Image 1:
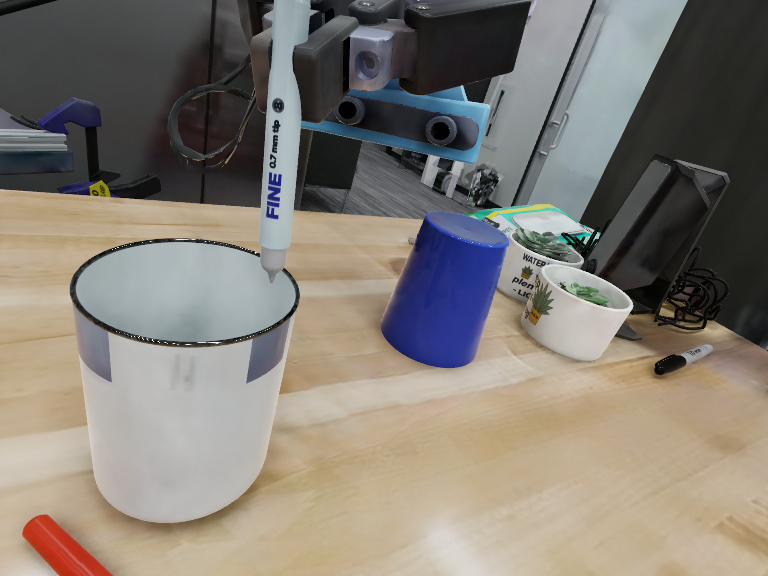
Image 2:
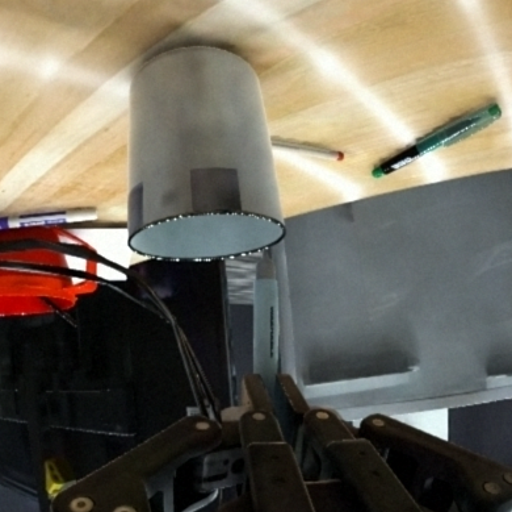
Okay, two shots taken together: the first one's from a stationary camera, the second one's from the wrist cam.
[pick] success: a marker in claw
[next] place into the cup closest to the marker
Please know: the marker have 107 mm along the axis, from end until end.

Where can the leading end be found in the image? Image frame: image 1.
x=271, y=283

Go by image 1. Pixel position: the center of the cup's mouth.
x=196, y=282

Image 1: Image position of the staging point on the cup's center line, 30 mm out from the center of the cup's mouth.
x=201, y=202

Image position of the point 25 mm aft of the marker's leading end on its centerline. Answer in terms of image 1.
x=276, y=214

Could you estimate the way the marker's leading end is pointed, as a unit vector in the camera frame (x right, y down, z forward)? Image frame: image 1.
[-0.17, 0.90, 0.40]

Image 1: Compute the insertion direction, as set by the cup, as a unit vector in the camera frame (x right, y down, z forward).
[-0.25, 0.86, 0.45]

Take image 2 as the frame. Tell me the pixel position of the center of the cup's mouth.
x=206, y=241

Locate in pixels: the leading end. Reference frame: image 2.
x=264, y=249

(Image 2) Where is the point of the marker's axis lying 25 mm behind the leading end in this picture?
x=265, y=304

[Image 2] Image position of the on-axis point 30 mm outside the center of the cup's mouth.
x=211, y=305

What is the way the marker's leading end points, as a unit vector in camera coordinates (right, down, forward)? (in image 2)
[0.02, -0.99, 0.11]

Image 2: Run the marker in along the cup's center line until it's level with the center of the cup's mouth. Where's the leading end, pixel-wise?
x=263, y=235

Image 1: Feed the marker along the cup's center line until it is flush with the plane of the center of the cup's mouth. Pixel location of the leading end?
x=269, y=299

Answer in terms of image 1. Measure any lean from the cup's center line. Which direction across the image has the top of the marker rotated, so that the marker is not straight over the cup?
Left

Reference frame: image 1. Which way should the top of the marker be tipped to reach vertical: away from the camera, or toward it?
toward

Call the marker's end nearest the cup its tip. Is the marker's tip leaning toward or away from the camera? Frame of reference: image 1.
It's leaning toward the camera.

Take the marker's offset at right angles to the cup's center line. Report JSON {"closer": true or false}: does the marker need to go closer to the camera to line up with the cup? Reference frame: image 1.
{"closer": false}

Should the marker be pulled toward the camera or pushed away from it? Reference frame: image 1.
pushed
